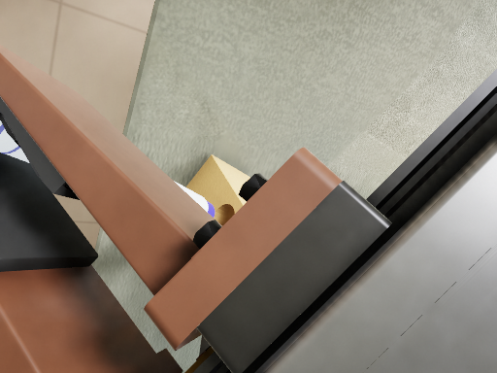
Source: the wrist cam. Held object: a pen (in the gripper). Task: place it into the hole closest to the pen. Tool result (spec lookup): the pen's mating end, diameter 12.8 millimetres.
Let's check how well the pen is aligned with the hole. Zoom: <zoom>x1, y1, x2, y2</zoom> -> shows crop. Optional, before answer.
<zoom>180, 180, 280, 280</zoom>
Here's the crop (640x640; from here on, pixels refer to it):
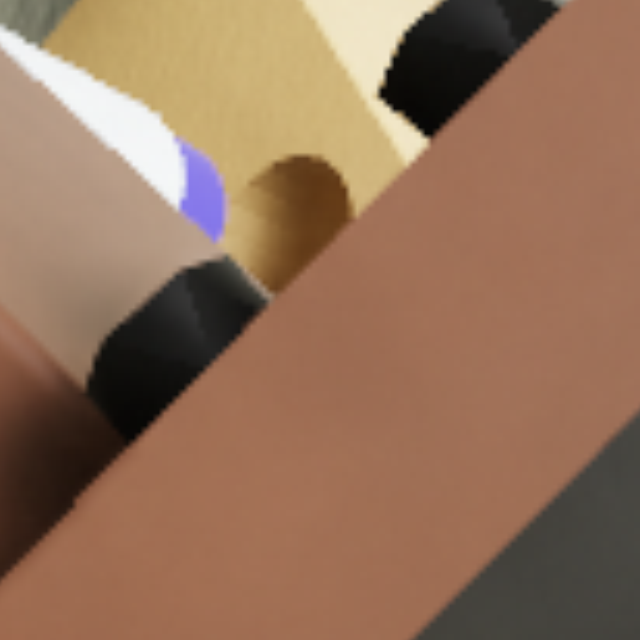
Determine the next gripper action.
Swing the pen's rear end 24° farther from the camera, pivoting on its leading end. Move the pen 2.1 mm closer to the camera. Then push it straight in.
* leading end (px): (157, 218)
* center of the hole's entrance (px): (273, 261)
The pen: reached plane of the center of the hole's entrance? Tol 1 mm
no
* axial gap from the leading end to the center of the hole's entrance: 9.3 mm
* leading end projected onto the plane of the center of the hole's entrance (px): (255, 260)
